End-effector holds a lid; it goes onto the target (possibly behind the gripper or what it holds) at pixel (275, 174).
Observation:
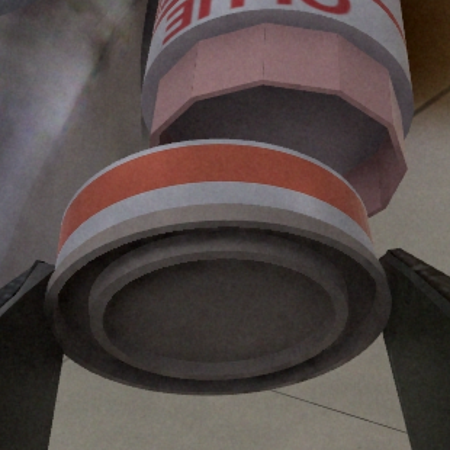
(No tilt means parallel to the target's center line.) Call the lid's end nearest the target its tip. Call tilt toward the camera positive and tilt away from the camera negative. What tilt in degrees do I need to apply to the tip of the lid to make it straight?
+3.8°
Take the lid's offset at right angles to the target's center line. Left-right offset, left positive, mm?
12.3 mm
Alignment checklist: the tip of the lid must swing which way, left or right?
right
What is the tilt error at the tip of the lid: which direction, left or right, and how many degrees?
Left, 6.0°
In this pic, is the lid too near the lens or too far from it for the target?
Too far
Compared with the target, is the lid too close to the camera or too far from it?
Too far
